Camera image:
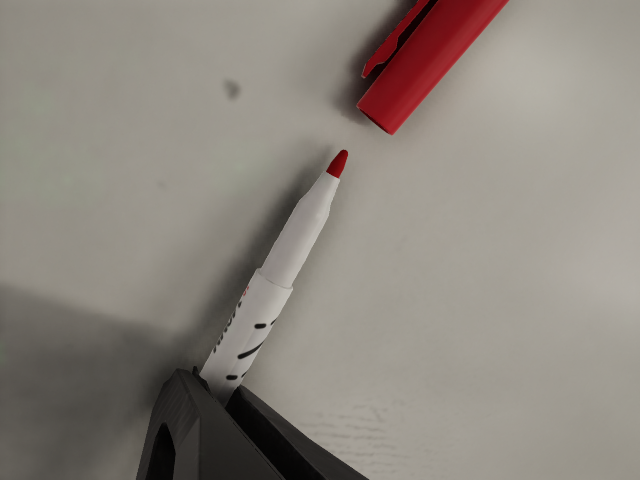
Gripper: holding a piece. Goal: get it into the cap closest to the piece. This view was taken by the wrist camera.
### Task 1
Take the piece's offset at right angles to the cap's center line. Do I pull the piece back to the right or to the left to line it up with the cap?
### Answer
right

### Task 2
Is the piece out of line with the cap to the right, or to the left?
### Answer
left

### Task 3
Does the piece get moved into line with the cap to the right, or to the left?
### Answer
right

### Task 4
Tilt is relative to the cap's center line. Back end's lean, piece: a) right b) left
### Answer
a
